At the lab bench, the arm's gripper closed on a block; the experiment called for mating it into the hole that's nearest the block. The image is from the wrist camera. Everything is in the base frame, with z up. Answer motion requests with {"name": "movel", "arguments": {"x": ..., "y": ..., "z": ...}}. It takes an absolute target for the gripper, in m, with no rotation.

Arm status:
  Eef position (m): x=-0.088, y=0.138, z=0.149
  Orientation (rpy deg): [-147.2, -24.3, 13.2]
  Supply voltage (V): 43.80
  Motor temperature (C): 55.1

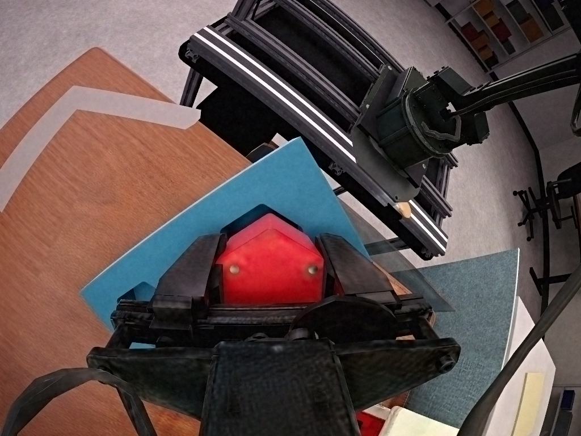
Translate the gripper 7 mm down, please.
{"name": "movel", "arguments": {"x": -0.088, "y": 0.138, "z": 0.142}}
